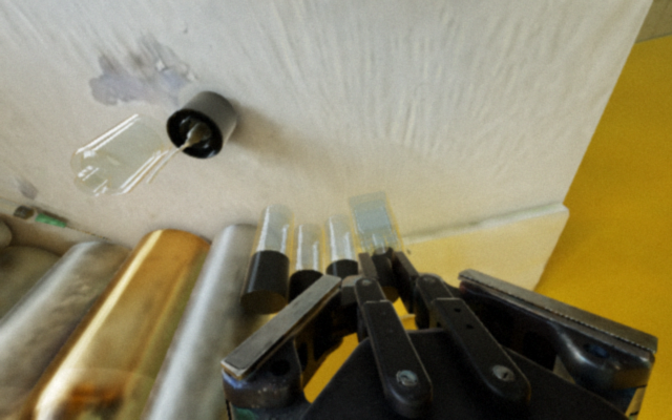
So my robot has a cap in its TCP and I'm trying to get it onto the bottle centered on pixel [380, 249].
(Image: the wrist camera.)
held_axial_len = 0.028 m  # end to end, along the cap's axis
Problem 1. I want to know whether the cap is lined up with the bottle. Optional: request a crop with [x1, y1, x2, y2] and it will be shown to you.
[310, 220, 420, 330]
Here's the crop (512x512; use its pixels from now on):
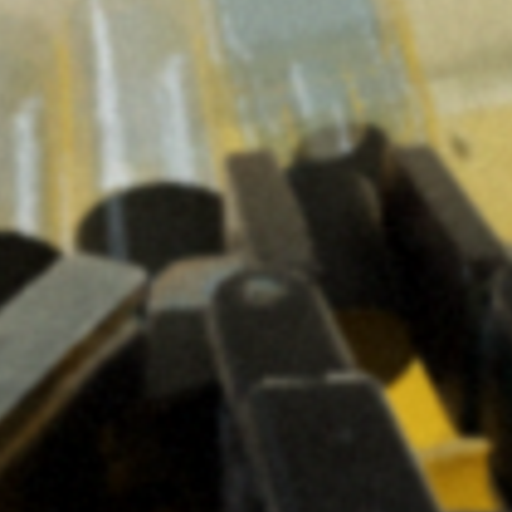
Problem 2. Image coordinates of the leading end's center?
(311,207)
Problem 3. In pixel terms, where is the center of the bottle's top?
(327,134)
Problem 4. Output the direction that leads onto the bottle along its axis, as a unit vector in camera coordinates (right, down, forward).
[-0.07, -0.63, 0.77]
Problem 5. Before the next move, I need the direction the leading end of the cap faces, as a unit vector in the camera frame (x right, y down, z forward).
[-0.04, -0.53, 0.85]
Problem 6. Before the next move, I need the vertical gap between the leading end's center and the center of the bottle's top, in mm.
18.0 mm
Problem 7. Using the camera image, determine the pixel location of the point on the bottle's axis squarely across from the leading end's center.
(351,223)
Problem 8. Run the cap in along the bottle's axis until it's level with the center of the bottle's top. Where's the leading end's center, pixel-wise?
(289,119)
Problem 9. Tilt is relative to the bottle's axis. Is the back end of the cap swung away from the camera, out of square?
No
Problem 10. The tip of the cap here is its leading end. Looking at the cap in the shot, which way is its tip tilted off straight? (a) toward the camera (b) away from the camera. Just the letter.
b
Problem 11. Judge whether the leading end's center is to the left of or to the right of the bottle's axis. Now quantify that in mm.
left, 5.4 mm
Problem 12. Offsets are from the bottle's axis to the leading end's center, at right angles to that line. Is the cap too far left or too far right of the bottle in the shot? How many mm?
Left, 5.4 mm
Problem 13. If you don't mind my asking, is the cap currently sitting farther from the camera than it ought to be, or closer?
closer
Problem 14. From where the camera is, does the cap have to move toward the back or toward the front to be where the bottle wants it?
back
